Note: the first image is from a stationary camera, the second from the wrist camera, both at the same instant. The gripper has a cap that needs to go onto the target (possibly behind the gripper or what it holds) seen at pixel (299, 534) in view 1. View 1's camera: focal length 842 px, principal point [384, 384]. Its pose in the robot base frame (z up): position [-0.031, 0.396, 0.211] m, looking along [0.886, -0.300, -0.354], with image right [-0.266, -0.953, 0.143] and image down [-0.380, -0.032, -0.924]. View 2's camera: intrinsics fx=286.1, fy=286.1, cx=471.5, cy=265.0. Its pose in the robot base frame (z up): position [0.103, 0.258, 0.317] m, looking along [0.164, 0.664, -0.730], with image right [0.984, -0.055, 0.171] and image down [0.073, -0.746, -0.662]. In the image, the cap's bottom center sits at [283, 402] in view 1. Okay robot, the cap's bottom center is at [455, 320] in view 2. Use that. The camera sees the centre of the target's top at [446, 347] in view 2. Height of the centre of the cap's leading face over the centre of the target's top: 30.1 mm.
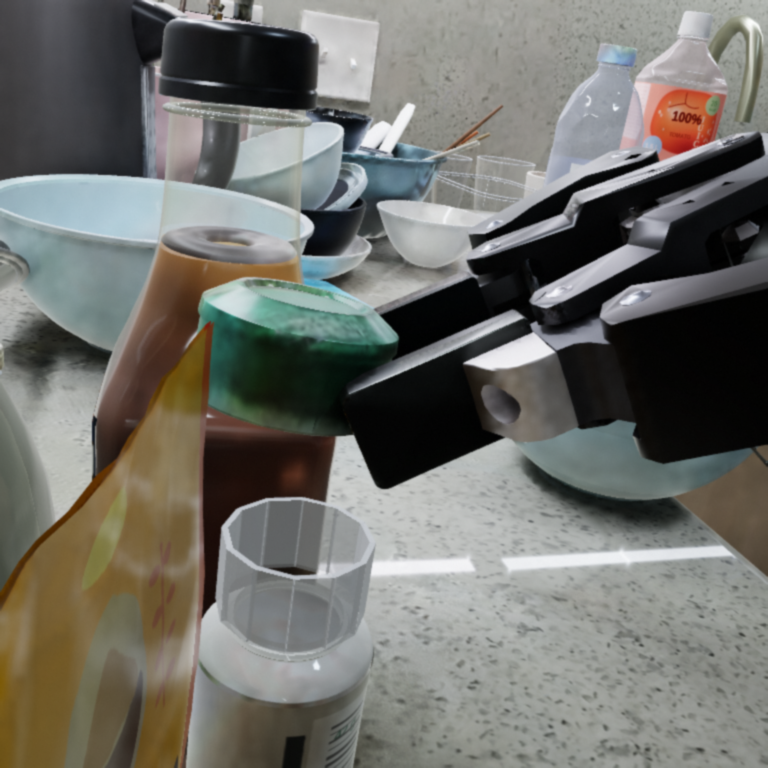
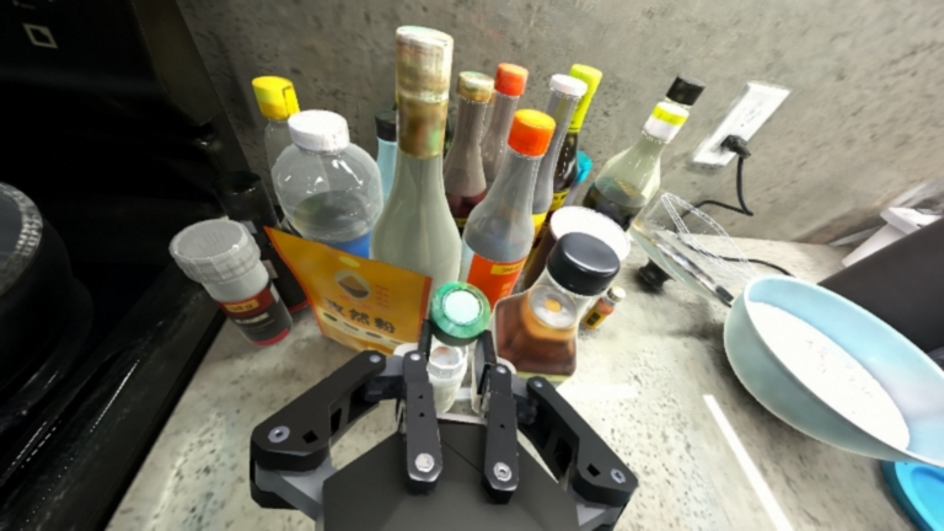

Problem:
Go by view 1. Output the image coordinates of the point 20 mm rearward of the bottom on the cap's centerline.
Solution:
[302, 309]
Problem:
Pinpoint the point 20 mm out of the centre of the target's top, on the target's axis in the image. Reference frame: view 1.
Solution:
[309, 452]
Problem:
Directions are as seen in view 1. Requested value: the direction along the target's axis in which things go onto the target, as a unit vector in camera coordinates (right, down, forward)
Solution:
[-0.14, 0.92, 0.35]
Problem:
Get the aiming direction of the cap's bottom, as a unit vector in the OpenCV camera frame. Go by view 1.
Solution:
[-0.23, 0.94, 0.25]
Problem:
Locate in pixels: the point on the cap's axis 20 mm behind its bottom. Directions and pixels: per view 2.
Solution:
[462, 307]
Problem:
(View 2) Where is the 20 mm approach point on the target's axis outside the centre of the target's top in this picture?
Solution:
[449, 335]
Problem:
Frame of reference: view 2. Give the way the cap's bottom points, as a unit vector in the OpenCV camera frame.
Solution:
[-0.25, 0.57, 0.78]
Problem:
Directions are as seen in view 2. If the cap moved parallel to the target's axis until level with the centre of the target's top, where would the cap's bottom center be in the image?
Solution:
[450, 340]
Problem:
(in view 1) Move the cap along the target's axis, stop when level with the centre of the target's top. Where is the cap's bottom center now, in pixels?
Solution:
[269, 528]
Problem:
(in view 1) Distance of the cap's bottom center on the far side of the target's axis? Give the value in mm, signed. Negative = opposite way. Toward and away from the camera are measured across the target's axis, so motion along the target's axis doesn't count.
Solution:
1.4
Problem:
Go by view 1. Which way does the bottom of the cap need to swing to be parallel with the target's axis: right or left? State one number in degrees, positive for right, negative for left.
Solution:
5
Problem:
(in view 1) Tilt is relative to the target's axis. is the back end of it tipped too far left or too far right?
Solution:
right
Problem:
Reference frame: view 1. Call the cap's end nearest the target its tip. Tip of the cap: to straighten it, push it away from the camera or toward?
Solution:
Away
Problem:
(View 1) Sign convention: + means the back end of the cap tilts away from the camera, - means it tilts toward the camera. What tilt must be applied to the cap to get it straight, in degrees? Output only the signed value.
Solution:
-6
